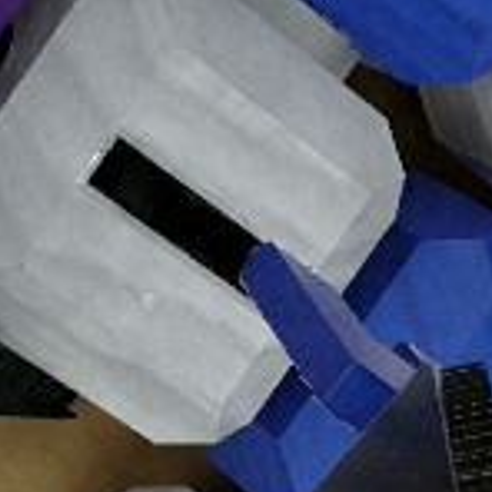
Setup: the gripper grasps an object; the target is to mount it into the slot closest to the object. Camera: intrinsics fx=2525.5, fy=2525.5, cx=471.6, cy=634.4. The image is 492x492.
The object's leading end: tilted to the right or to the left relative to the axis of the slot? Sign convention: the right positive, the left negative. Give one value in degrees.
8

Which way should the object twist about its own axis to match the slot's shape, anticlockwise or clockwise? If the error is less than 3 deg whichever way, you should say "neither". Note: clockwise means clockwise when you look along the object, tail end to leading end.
neither

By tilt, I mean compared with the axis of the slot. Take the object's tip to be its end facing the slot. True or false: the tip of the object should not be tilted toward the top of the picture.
True

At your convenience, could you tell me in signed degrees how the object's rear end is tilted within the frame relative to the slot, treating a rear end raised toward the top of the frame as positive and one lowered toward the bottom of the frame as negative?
-4°

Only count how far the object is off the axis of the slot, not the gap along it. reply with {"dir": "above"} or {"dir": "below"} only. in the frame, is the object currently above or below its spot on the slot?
{"dir": "above"}

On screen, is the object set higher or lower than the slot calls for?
higher

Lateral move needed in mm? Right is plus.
0.7 mm
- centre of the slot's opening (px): (198, 228)
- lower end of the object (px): (341, 316)
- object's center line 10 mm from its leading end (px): (386, 377)
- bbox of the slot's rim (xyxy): [88, 137, 303, 315]
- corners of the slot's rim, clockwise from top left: (121, 137), (303, 271), (271, 315), (88, 184)
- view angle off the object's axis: 25 deg
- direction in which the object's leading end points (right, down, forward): [-0.29, -0.45, 0.84]
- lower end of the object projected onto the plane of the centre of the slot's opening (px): (187, 210)
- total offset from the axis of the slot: 1.5 mm
